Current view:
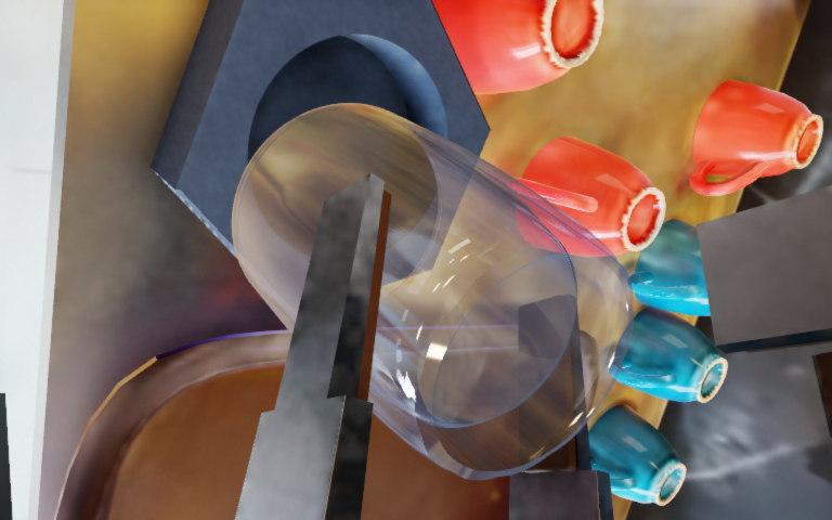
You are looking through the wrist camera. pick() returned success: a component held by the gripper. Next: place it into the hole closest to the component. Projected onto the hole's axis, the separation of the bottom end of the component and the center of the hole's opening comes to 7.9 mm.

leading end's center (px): (344, 216)
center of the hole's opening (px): (358, 155)
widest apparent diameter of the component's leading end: 223 px
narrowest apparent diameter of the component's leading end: 198 px
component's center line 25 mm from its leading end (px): (375, 240)
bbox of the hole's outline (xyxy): [247, 34, 447, 262]
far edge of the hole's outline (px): (436, 194)
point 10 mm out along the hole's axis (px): (372, 160)
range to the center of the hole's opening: 20.9 cm
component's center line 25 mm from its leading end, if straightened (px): (382, 237)
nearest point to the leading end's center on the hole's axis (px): (369, 159)
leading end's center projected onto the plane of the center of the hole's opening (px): (334, 211)

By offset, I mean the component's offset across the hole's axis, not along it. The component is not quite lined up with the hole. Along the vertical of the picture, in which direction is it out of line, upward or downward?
Downward

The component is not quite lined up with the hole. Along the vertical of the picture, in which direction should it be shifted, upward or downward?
Upward

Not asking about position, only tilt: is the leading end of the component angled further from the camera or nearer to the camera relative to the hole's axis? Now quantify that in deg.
5° further

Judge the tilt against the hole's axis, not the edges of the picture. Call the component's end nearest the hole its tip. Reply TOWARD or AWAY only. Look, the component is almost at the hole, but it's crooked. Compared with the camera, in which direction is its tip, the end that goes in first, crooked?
AWAY

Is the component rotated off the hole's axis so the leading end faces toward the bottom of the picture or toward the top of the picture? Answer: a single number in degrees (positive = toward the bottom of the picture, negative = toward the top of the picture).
-4
